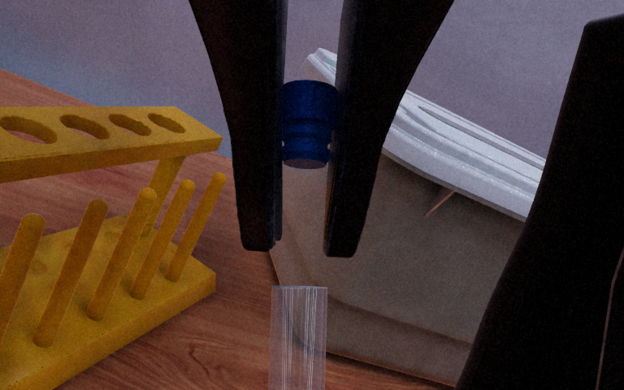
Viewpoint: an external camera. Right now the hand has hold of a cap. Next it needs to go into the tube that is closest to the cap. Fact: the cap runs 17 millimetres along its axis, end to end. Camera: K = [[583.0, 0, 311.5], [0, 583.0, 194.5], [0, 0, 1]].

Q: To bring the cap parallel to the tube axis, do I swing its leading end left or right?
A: right

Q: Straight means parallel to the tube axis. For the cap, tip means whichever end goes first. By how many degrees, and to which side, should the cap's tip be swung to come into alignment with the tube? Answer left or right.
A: 2 degrees, right

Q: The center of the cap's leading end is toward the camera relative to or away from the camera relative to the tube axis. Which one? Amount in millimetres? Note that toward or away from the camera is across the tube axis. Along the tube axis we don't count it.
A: Hard to tell from this view: probably between 15.0 mm toward and 11.0 mm away. A closer look or another angle would help.

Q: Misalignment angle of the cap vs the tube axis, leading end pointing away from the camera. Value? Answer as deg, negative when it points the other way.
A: 0
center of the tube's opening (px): (299,286)
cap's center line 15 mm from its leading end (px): (308,98)
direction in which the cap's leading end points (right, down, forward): [-0.05, 0.98, -0.19]
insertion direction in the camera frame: [-0.03, 0.98, -0.19]
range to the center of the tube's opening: 12.7 cm
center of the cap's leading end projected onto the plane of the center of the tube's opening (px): (301,286)
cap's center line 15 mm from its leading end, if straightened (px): (306,98)
